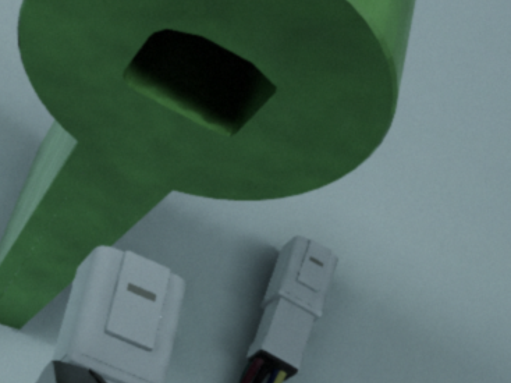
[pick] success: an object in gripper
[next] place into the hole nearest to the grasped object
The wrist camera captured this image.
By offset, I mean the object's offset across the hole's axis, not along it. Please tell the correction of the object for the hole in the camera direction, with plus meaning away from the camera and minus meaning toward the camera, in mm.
-2 mm
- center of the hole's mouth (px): (198, 80)
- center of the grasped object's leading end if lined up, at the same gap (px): (139, 265)
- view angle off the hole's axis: 48.1°
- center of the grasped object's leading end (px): (133, 273)
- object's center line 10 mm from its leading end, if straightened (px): (108, 352)
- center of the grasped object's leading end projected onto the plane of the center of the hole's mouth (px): (192, 90)
